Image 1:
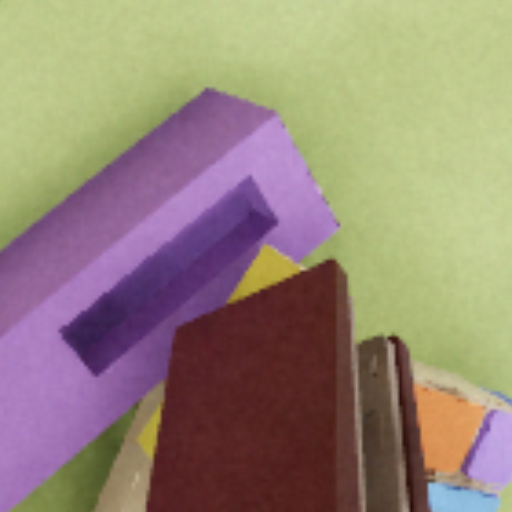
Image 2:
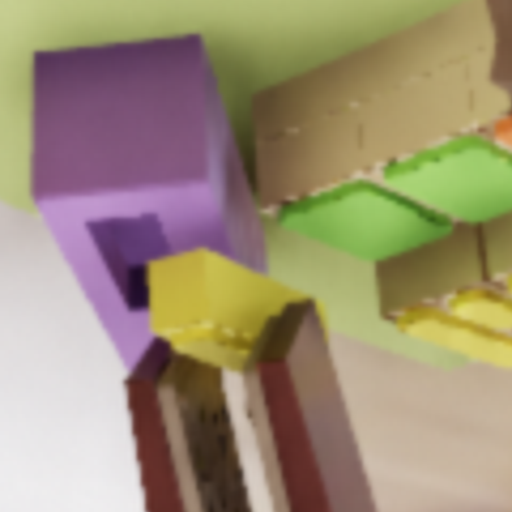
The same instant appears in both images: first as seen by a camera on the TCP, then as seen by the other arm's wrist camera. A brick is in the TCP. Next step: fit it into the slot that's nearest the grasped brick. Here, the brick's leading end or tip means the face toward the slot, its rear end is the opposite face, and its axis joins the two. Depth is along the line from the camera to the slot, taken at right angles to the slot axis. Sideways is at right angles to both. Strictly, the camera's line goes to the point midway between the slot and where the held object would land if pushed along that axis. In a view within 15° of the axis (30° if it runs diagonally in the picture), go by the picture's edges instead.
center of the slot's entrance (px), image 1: (172,275)
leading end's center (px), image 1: (221,354)
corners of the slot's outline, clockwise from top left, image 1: (58,331), (250,174), (279,223), (95,378)
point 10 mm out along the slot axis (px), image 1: (207,300)
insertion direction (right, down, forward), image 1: [-0.55, -0.23, 0.80]
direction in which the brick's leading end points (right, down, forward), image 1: [-0.51, -0.28, 0.81]
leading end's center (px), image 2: (240,284)
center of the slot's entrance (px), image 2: (141,265)
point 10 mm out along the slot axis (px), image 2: (143,335)
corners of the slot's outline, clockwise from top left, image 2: (83,220), (155,214), (194,304), (129,311)
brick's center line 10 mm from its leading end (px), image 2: (245,355)
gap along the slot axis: 3.6 mm
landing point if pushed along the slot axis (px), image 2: (238,259)
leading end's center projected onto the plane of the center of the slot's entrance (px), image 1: (208,344)

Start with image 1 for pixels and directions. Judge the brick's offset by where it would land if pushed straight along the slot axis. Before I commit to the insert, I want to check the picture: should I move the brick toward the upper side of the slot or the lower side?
Move it toward the upper side in the picture.

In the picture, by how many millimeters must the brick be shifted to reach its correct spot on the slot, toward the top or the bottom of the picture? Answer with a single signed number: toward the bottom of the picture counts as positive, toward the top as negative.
-4.5 mm

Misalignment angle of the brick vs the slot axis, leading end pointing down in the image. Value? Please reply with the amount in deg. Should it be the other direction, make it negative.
-4

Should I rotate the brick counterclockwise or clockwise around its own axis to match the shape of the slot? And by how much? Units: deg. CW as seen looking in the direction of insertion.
clockwise, 22°

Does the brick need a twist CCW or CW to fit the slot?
It needs a 22° twist CW.

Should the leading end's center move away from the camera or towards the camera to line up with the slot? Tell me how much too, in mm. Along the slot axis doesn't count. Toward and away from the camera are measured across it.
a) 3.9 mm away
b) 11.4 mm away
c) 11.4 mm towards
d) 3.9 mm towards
c

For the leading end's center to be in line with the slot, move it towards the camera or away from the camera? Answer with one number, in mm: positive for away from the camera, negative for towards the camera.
-11.4

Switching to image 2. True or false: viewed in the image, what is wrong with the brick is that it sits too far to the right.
True

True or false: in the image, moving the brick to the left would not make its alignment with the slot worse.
True
